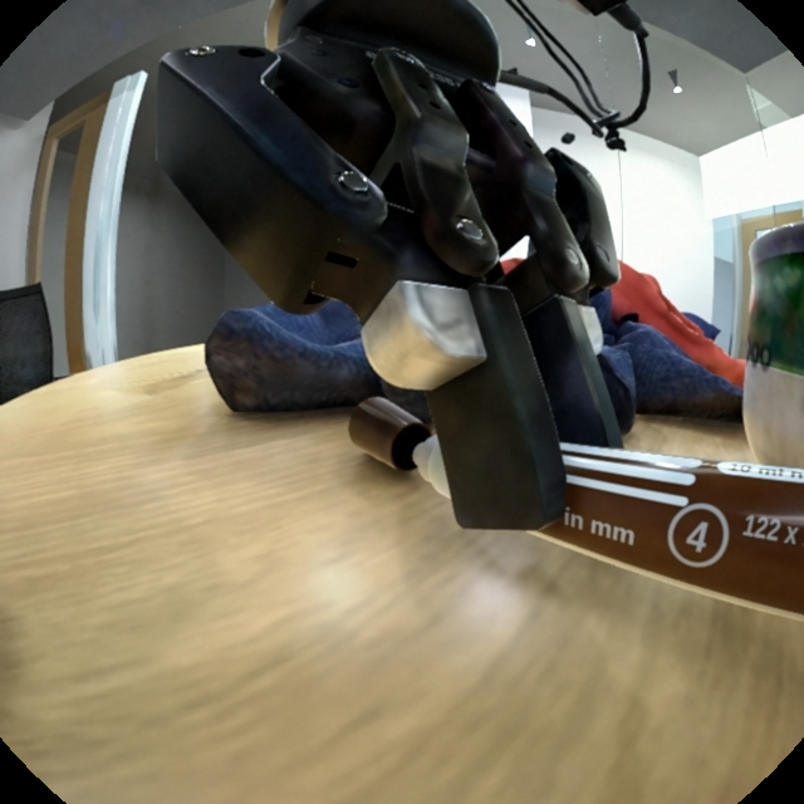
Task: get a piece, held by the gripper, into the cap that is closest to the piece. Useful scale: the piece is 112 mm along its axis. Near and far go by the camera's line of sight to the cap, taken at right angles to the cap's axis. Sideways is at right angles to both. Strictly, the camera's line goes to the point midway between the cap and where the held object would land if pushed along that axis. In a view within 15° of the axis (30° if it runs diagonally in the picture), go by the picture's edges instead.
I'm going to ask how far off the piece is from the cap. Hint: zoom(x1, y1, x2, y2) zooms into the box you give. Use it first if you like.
zoom(360, 410, 490, 540)
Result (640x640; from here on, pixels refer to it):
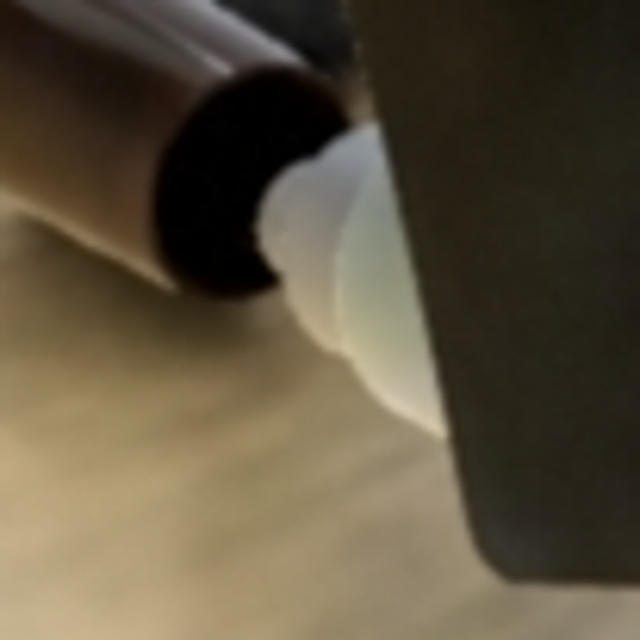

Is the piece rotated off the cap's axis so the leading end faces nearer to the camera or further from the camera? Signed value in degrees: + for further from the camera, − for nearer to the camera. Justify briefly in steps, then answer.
If it were straight, the piece would be seen about 42° from end-on
It's seen about 32° from end-on
Its back end leans 42 - 32 = 10° nearer to the camera, so its leading end points further from the camera
=> 10

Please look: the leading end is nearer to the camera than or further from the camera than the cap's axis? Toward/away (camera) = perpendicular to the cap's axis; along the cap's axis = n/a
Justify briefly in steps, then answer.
Leading end at (244, 211), cap at (256, 185)
Gap along the axis ≈ 1.8 mm
Pushed straight in, it lands at (226, 200)
Its miss has a component of 17.8 px nearer to the camera
Scale that way ≈ 12.85 px/mm
Offset = 17.8 / 12.85 = 1.4 mm
=> nearer

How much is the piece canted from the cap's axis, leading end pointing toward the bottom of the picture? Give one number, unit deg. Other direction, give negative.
8

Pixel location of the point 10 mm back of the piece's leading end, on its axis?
(341, 239)

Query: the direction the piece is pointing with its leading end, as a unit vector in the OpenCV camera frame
[-0.49, -0.03, 0.87]

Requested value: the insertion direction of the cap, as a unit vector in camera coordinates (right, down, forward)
[-0.55, -0.24, 0.80]

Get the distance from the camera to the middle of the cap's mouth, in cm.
10.4 cm

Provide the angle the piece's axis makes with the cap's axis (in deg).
13
